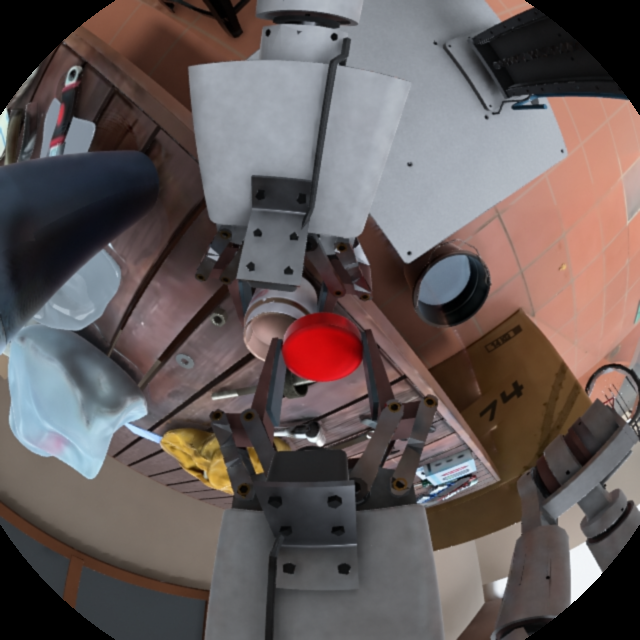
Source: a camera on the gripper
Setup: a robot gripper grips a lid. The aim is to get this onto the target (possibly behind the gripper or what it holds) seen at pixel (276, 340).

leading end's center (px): (322, 343)
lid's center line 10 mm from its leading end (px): (322, 353)
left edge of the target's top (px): (242, 336)
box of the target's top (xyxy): [243, 312, 311, 364]
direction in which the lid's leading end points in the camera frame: [0.00, -0.61, 0.79]
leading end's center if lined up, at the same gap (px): (276, 343)
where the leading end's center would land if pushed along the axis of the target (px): (322, 341)
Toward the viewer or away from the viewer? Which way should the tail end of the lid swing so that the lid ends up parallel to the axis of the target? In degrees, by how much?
toward, 1 degree
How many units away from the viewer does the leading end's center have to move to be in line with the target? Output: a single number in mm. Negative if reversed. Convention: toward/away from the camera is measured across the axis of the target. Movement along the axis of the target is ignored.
4.4
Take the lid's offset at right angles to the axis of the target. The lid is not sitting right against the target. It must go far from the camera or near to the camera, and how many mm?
Far from the camera, by 4.4 mm.
